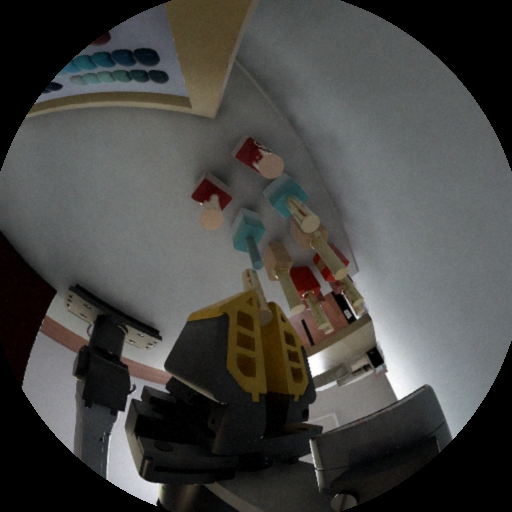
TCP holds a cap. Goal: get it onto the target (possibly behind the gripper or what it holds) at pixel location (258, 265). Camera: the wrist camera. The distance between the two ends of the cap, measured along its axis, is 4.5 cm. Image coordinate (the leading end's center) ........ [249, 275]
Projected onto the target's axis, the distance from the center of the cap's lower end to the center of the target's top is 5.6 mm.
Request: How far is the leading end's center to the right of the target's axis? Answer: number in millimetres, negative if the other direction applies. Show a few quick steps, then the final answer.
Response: Leading end at [249, 275], target at [258, 265]
Gap along the axis ≈ 5.6 mm
Pushed straight on, it lands at [247, 270]
Its miss has a component of 11.1 px to the left
Scale that way ≈ 1.26 px/mm
Offset = 11.1 / 1.26 = 8.8 mm
Final answer: -8.8
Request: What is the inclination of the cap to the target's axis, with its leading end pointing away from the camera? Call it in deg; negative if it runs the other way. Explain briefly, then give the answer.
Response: If it were straight, the cap would be seen about 45° from end-on
It's seen about 37° from end-on
Its back end leans 45 - 37 = 8° nearer to the camera, so its leading end points further from the camera
Final answer: 8
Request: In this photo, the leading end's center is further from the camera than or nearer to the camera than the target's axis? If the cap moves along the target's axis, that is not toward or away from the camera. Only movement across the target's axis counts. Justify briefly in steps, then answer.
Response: Leading end at [249, 275], target at [258, 265]
Gap along the axis ≈ 5.6 mm
Pushed straight on, it lands at [247, 270]
Its miss has a component of 1.8 px further from the camera
Scale that way ≈ 0.92 px/mm
Offset = 1.8 / 0.92 = 2.0 mm
Final answer: Further
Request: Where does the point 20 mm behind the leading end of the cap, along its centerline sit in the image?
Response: [253, 291]
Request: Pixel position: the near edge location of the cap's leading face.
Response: [247, 268]
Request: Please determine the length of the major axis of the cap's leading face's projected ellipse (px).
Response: 16
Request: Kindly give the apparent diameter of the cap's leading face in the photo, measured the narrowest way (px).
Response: 13
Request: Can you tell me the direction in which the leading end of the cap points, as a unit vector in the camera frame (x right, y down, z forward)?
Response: [-0.18, -0.49, 0.85]
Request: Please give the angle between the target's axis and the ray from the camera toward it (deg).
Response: 43
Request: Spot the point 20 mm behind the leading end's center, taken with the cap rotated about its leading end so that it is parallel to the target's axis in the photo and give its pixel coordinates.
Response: [254, 294]
